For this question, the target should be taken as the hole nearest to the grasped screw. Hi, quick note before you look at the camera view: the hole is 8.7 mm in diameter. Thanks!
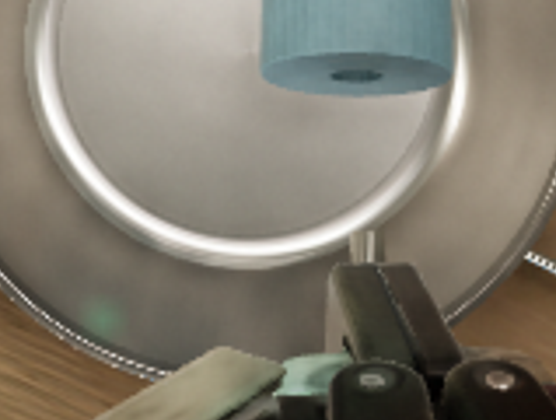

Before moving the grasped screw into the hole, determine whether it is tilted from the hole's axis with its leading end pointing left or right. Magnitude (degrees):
3° left
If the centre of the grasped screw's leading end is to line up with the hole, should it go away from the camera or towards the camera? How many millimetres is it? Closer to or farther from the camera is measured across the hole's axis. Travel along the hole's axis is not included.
Can't tell exactly from this view: probably between 5.0 mm towards and 6.0 mm away. I'd look again from closer, or from another side.
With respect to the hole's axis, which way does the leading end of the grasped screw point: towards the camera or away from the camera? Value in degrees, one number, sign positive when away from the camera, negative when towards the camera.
+2
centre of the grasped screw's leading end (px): (367, 231)
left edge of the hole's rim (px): (329, 76)
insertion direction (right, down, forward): [0.03, -1.00, 0.06]
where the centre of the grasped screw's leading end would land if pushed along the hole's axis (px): (368, 77)
